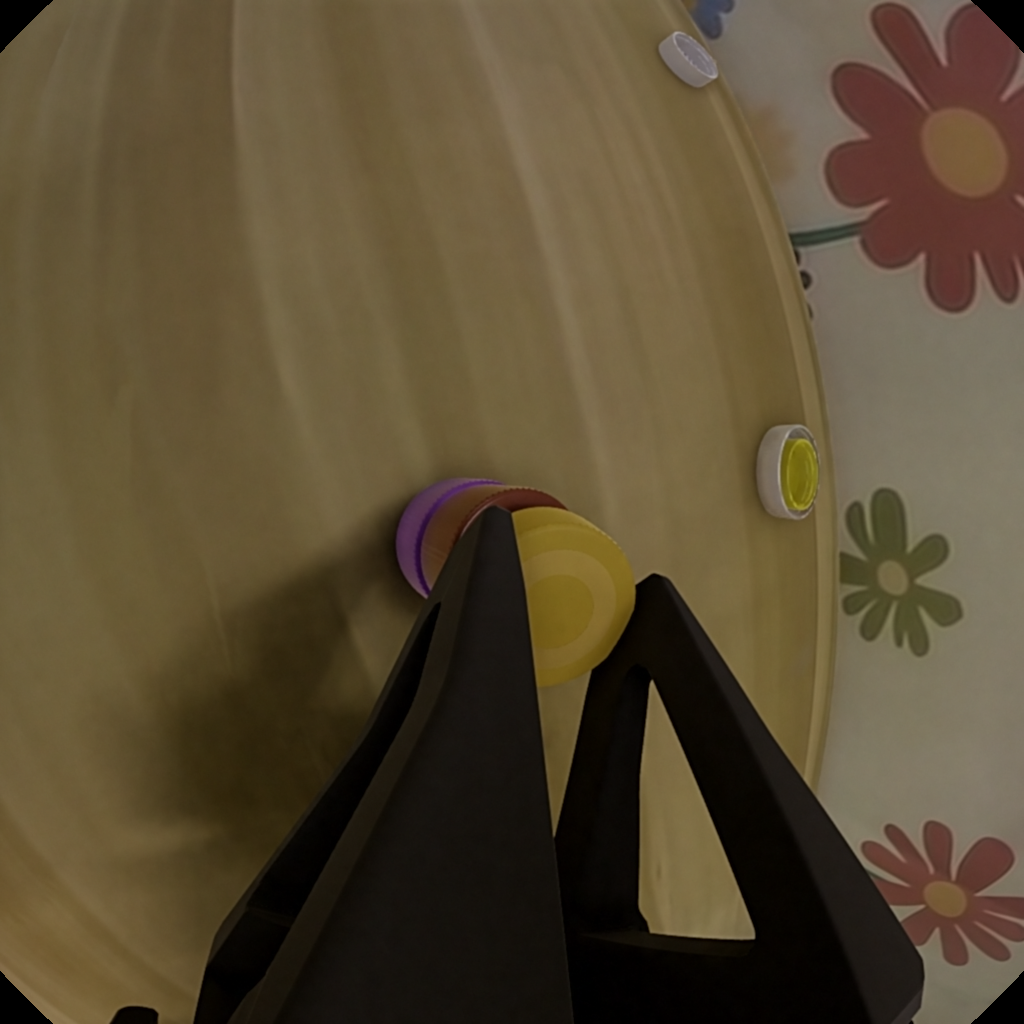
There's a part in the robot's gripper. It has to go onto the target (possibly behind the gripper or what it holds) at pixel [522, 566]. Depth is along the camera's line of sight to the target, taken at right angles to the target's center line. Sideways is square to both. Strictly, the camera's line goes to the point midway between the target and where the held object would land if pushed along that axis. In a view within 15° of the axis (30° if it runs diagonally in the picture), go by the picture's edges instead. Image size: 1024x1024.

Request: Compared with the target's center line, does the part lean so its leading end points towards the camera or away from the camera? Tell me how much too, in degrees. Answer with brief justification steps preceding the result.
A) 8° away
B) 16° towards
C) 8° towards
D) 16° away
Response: Leading end at (536,587)
10 mm back along its center line: (554,612)
If it were straight, that would be at (568,601)
The difference has a component of 6.9 px towards the camera
At about 5.05 px/mm, that's 6.9 / 5.05 = 1.4 mm
Its rear end leans asin(1.4 / 10) = 8° that way, so its leading end points away from the camera
=> A

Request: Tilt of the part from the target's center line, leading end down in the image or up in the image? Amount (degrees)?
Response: up, 14°

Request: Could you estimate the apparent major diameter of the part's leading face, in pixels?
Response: 166 px

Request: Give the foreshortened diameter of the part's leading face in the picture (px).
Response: 145 px

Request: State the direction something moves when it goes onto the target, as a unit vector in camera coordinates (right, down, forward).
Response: [-0.46, -0.08, 0.89]

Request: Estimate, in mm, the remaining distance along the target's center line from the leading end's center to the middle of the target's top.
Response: 5.6 mm

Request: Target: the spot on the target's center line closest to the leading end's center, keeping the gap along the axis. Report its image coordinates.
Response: (537,571)

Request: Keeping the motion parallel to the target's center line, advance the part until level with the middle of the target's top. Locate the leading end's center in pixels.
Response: (521,581)
